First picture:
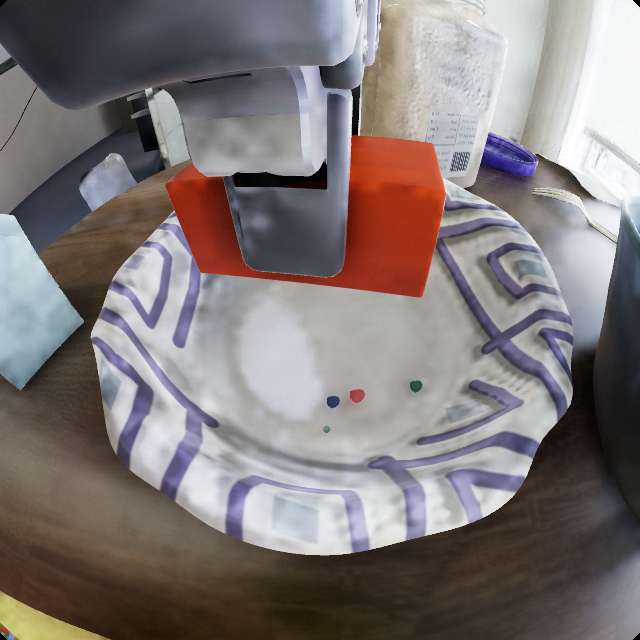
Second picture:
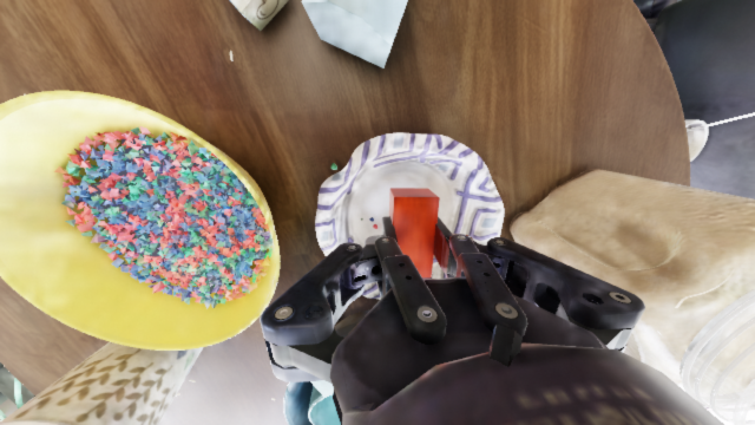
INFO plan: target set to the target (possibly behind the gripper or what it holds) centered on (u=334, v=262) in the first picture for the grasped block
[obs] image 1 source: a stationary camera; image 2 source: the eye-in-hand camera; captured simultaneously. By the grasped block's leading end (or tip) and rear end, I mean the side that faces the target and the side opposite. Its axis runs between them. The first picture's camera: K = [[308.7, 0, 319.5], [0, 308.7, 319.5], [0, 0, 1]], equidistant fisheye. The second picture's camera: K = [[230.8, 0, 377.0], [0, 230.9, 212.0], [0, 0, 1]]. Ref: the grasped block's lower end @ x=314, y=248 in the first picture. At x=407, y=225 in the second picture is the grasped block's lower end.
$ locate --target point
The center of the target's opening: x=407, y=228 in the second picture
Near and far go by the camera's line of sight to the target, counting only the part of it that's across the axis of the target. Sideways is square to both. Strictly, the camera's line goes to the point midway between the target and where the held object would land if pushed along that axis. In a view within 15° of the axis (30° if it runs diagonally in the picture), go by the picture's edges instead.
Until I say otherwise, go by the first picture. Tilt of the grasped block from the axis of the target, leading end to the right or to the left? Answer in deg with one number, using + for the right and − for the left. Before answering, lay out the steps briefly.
Leading end at x=314, y=248
20 mm back along its center line: x=308, y=183
If it were straight, that would be at x=313, y=183
The difference has a component of 4.5 px to the left
At about 4.22 px/mm, that's 4.5 / 4.22 = 1.1 mm
Its rear end leans asin(1.1 / 20) = 3° that way, so its leading end points to the right
Final answer: 3
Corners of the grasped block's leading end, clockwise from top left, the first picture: x=240, y=216, x=421, y=230, x=422, y=300, x=199, y=274
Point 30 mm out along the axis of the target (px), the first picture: x=337, y=165
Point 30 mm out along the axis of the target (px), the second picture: x=415, y=246
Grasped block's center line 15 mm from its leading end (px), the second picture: x=410, y=232
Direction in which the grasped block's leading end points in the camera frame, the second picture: [-0.05, -0.31, 0.95]
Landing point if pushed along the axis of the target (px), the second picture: x=405, y=222
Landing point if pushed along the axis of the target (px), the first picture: x=315, y=263
